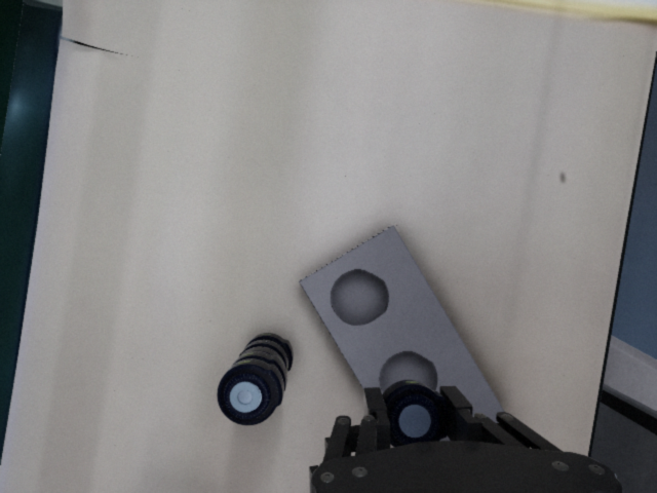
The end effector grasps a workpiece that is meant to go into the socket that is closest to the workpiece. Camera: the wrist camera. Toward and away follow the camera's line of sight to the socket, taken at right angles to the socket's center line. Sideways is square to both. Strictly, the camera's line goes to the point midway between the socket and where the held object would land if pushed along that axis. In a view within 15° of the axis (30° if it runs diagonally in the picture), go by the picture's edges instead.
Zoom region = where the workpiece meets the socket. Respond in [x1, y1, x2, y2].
[290, 270, 500, 480]
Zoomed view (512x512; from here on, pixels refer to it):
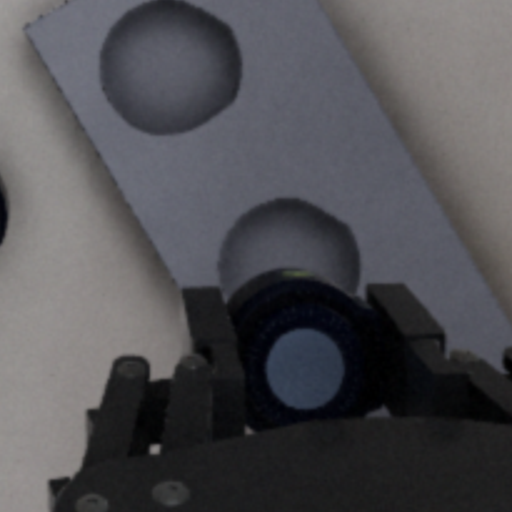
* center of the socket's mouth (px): (289, 266)
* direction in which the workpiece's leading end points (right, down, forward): [-0.02, 0.07, 1.00]
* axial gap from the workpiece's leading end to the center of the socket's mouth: 64.4 mm
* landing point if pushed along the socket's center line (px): (242, 239)
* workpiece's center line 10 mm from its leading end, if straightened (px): (306, 369)

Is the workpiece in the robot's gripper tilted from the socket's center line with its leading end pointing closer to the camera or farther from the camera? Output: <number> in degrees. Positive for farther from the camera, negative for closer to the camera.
3.9

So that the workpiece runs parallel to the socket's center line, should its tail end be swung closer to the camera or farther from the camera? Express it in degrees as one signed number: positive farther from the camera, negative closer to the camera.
3.9

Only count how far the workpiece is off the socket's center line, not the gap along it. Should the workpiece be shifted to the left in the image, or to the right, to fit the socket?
It should be shifted to the right.

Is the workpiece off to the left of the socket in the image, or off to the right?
It's off to the left.

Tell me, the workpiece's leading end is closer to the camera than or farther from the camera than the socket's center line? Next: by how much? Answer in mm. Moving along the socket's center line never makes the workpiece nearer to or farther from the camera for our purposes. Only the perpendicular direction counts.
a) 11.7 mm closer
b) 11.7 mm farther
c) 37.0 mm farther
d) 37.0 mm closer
a

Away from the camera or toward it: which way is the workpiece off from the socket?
toward
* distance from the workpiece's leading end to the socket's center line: 13.7 mm
